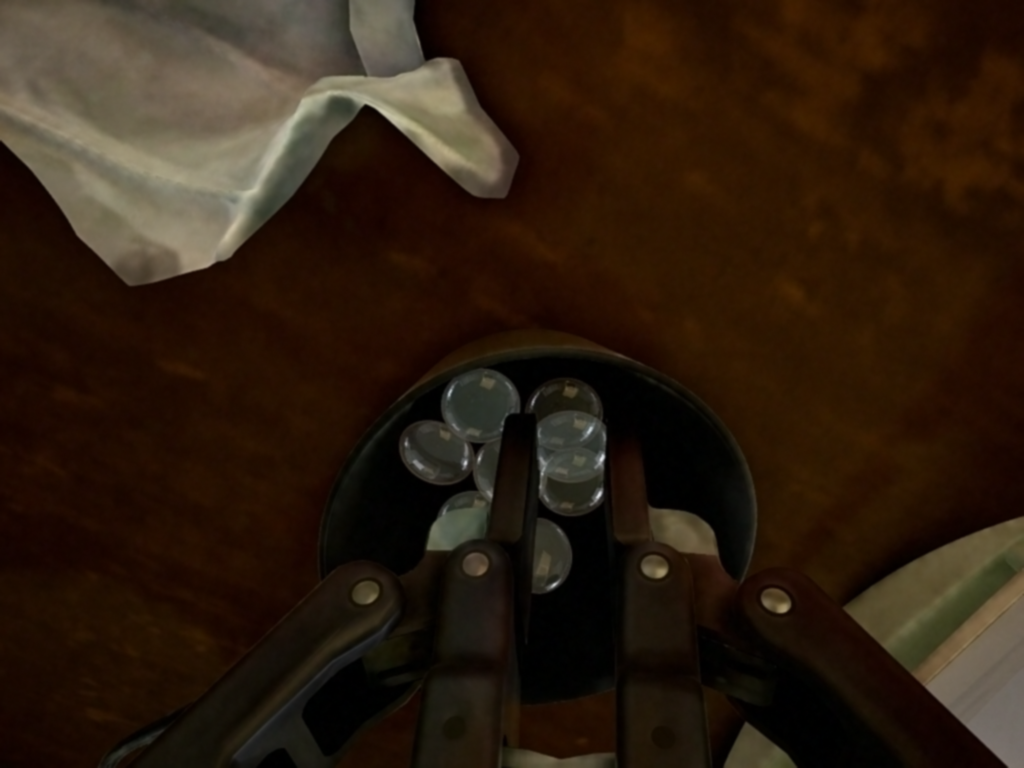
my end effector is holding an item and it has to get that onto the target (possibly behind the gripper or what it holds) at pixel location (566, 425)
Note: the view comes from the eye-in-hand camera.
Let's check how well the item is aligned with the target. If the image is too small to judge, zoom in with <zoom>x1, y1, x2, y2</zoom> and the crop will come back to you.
<zoom>510, 360, 650, 500</zoom>
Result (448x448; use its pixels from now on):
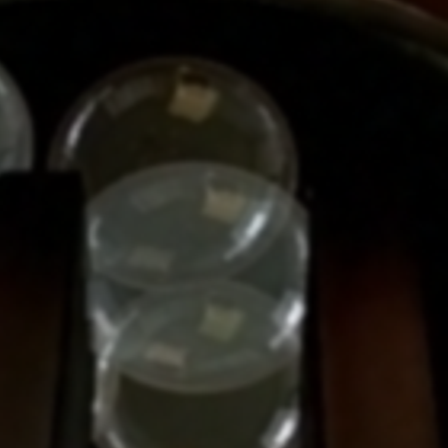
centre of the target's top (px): (180, 209)
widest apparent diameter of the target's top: 154 px
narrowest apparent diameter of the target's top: 135 px
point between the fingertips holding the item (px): (195, 269)
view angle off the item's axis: 39.8 degrees
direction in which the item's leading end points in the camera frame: [0.09, -0.58, 0.81]
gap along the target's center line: 5 mm
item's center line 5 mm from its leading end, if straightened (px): (204, 281)
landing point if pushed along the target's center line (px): (187, 214)
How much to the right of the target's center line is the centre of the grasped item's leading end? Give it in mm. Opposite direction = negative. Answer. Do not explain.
0
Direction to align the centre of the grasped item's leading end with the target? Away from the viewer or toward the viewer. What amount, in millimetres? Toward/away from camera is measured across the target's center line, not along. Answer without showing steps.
toward, 1 mm
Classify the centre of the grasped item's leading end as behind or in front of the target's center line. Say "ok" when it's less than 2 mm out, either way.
ok
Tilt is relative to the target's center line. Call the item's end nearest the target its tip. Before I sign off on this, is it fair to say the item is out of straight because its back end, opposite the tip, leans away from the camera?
Yes
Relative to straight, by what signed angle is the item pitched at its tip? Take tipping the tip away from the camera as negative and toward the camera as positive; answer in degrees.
+9.9°
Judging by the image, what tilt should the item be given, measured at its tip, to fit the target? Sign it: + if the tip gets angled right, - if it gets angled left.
-10.4°
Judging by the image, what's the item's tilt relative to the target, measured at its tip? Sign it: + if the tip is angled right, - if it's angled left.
10.4°
